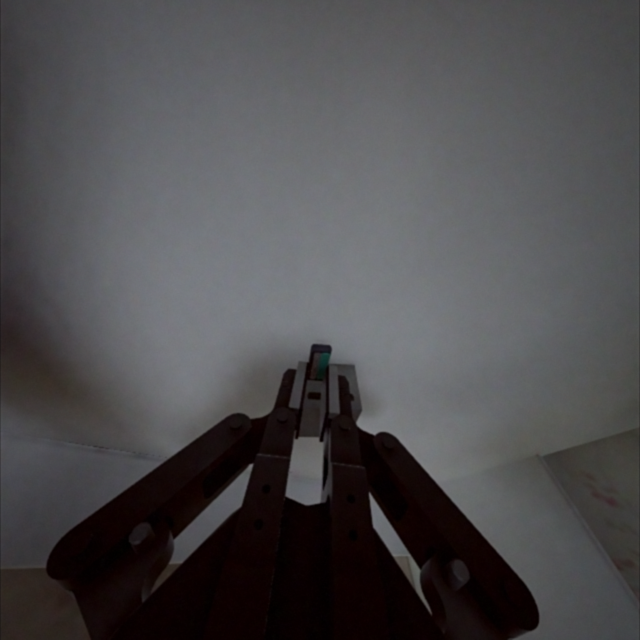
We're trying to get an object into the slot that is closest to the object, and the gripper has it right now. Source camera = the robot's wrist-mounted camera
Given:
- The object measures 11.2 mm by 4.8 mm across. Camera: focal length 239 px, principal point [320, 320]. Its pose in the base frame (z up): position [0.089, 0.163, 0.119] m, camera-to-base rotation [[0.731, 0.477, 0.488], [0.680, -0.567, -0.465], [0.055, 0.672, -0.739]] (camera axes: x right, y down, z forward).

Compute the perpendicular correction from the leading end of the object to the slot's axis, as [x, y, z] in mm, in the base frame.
[2.3, 1.7, 1.1]
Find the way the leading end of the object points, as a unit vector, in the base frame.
[0.59, -0.78, -0.19]
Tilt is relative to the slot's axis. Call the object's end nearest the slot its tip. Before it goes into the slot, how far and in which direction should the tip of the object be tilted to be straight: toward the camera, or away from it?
11° toward the camera
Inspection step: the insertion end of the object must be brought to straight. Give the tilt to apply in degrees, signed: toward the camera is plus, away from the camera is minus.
11°
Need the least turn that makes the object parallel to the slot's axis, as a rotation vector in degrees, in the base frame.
[-9, -6, -1]
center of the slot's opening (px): [315, 395]
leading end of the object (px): [314, 377]
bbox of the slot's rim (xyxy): [307, 392, 324, 399]
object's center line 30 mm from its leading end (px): [319, 355]
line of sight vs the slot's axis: 31 degrees
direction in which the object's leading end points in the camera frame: [-0.11, 0.60, 0.79]
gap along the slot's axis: 21 mm
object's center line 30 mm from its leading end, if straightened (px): [320, 346]
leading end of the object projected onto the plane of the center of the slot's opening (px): [311, 394]
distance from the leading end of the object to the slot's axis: 3 mm
